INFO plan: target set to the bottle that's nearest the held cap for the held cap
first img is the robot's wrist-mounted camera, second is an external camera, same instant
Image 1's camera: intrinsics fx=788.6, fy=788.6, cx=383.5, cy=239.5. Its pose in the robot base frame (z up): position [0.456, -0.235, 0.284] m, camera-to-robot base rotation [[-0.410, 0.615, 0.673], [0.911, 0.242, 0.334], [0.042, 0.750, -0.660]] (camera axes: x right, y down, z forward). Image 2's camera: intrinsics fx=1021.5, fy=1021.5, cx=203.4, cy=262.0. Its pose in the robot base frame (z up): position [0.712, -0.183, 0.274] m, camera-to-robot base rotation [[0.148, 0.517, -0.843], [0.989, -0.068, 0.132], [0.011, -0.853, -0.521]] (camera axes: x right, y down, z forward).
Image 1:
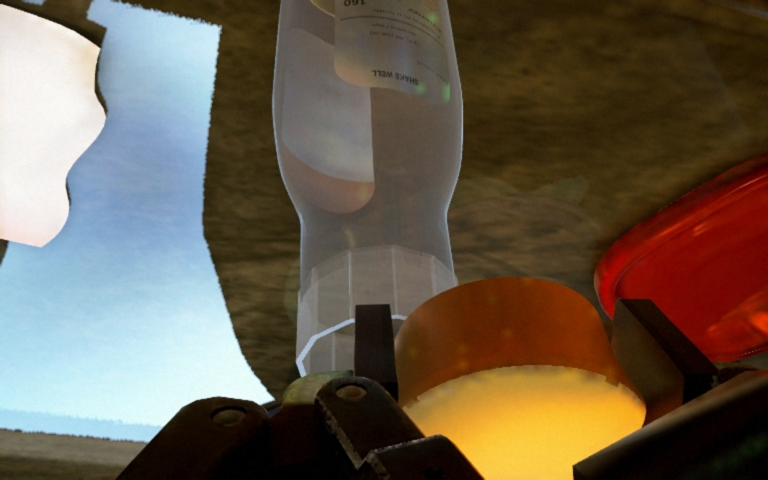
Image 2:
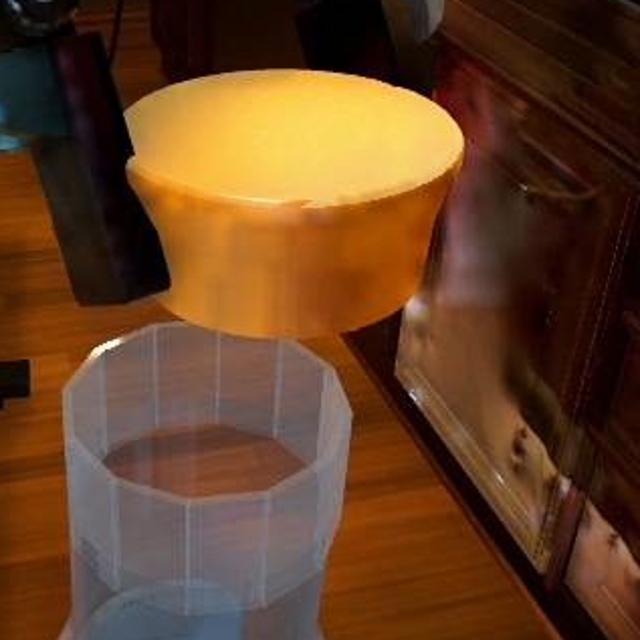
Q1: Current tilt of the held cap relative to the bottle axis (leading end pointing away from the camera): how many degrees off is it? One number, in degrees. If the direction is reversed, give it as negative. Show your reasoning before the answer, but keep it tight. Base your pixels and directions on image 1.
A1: If it were straight, the held cap would be seen about 57° from end-on
It's seen about 54° from end-on
Its back end leans 57 - 54 = 3° nearer to the camera, so its leading end points further from the camera
So: +3
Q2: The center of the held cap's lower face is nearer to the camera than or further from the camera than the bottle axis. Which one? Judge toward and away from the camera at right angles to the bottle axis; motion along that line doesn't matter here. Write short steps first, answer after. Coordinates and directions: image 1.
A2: Image 1: leading end at (497, 344), bottle at (383, 364)
Image 2: leading end at (279, 262), bottle at (204, 399)
Let g be the gap along the axis, d the offset away from image 1's camera, and s the offset to the right in image 1
s ≈ 26.2 mm
In image 1 it looks -3.0 mm out along the axis: 0.85 g + 0.53 d - 0.04 s = -3.0
In image 2 it looks 21.9 mm out along the axis: 0.78 g - 0.49 d + 0.4 s = 21.9
Solving: g = 6.1 mm, d = -13.5 mm
So: Nearer
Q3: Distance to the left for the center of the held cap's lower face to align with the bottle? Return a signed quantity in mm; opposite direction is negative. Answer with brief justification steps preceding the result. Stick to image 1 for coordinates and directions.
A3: Leading end at (497, 344), bottle at (383, 364)
Gap along the axis ≈ 6.3 mm
Pushed straight on, it lands at (493, 321)
Its miss has a component of 114.4 px to the right
Scale that way ≈ 4.36 px/mm
Offset = 114.4 / 4.36 = 26.2 mm
So: +26.2
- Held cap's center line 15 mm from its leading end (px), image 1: (507, 404)
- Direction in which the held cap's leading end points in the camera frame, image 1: [-0.03, -0.72, 0.70]
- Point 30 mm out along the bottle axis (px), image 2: (207, 212)
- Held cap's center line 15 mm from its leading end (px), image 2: (280, 177)
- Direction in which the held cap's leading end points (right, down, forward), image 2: [0.02, 0.87, 0.49]
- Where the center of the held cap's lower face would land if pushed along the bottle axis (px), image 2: (277, 295)
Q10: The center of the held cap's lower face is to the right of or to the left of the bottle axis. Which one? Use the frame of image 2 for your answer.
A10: Right
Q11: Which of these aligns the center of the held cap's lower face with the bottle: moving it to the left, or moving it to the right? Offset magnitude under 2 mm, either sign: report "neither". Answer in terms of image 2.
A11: Left
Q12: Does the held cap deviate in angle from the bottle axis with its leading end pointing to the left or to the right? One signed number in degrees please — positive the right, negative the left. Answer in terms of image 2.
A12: +2
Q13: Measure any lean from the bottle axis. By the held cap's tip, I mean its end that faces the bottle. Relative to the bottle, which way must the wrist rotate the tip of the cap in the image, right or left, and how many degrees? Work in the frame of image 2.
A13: Left, 2 degrees
